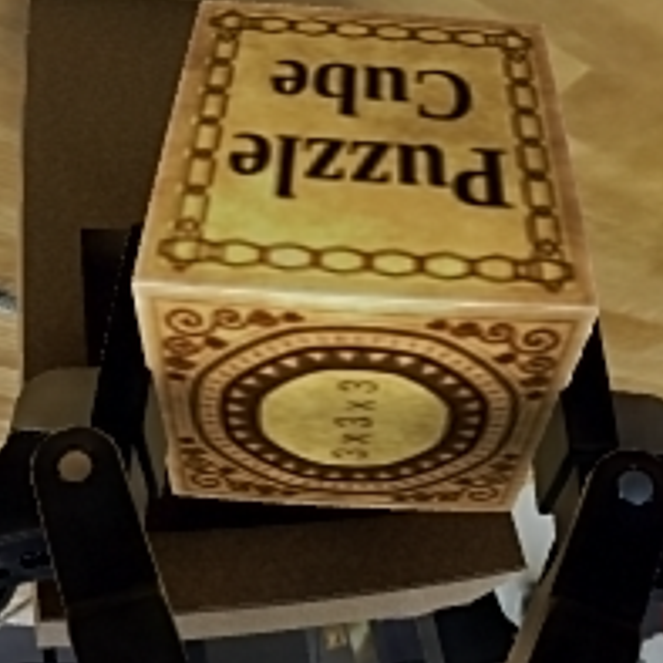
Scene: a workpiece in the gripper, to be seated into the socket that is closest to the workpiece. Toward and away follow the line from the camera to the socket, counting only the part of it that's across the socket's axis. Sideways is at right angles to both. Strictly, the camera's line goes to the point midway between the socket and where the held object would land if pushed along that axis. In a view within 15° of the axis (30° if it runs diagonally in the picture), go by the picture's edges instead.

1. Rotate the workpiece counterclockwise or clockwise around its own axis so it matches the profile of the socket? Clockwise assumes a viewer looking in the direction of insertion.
counterclockwise
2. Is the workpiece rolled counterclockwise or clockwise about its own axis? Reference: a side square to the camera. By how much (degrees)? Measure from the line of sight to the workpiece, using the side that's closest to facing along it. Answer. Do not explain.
counterclockwise, 3 degrees
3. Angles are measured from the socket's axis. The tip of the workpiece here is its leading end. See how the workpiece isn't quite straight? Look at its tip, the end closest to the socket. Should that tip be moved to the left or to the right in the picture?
Left
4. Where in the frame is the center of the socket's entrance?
x=245, y=369
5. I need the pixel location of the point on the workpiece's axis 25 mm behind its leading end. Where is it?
x=355, y=277
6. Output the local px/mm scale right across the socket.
5.2
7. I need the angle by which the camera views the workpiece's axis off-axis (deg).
34 degrees
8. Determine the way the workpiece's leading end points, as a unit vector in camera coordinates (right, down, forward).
[-0.09, 0.74, 0.67]
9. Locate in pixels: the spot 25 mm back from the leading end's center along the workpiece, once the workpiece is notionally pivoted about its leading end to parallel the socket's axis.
x=394, y=294
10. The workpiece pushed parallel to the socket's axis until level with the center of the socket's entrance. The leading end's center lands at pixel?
x=329, y=387
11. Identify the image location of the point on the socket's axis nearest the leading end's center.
x=258, y=342
